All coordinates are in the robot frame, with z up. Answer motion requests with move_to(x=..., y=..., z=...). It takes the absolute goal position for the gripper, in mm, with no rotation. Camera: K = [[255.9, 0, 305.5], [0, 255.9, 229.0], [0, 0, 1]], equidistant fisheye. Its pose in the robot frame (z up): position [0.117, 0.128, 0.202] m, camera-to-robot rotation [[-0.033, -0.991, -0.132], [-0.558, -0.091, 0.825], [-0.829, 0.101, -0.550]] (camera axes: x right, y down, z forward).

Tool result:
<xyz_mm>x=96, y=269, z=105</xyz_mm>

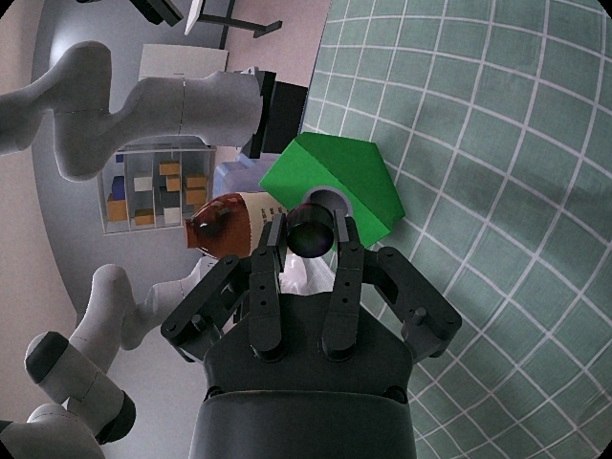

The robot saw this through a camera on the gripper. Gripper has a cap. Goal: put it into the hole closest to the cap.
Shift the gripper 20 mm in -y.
move_to(x=96, y=249, z=105)
